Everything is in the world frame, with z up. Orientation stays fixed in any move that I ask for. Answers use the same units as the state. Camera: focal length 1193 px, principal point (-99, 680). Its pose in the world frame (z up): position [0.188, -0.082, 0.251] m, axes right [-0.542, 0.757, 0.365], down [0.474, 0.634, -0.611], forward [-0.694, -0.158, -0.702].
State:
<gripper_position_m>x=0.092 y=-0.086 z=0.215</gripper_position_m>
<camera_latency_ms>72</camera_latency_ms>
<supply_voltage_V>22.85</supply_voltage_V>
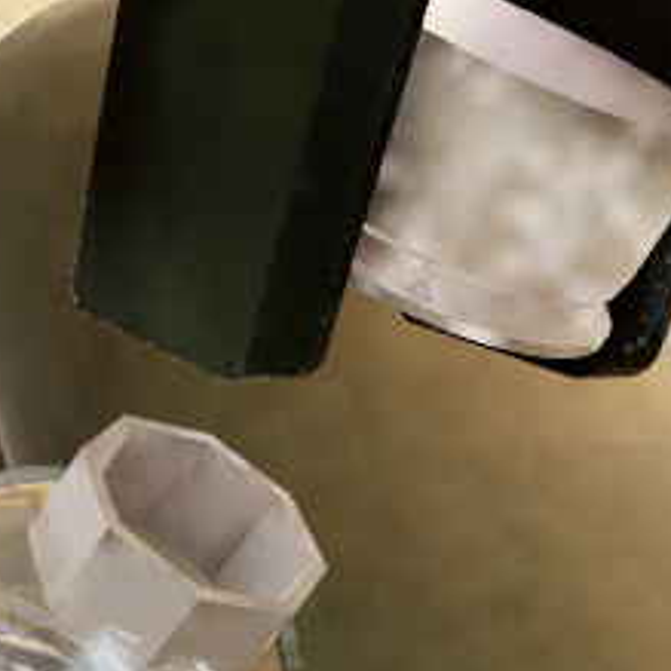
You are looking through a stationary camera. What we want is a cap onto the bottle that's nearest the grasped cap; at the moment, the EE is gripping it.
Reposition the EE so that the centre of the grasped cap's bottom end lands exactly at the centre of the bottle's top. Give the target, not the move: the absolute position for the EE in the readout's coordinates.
x=0.093 y=-0.086 z=0.188
